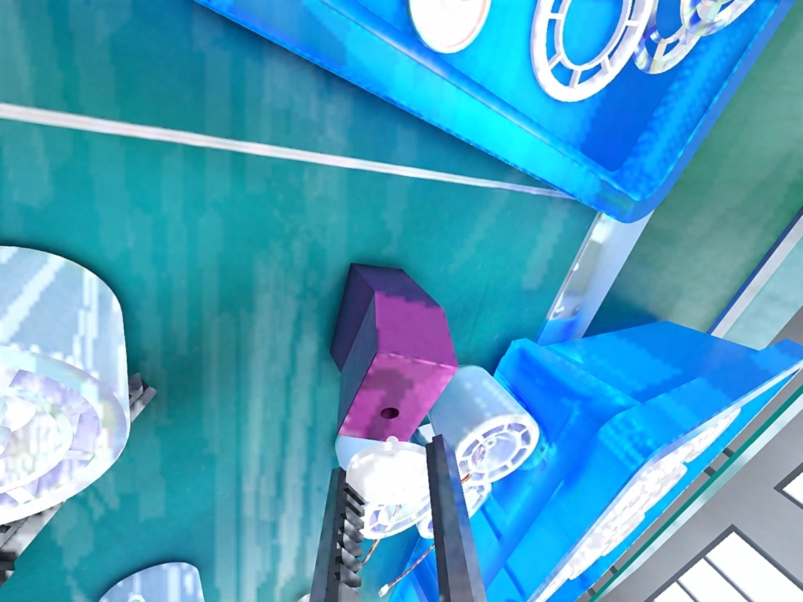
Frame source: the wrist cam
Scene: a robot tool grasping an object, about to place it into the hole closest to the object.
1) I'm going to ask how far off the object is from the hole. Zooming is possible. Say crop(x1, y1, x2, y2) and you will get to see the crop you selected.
crop(330, 370, 450, 490)
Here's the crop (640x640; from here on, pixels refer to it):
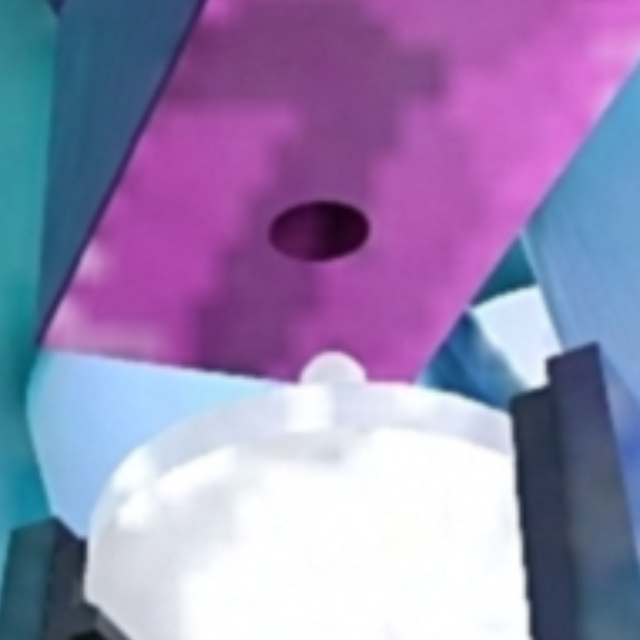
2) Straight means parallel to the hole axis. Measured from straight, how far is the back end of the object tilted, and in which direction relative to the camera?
6°, toward the camera
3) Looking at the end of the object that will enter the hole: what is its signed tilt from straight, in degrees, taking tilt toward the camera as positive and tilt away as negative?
-6°
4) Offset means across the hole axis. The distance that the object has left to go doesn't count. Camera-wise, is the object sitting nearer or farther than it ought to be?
farther
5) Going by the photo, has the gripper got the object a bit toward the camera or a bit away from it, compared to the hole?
A bit away from the camera, 2 mm.
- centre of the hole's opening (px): [319, 231]
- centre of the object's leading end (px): [332, 366]
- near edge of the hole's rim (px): [317, 201]
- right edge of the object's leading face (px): [365, 365]
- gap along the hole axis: 10 mm
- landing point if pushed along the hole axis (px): [325, 246]
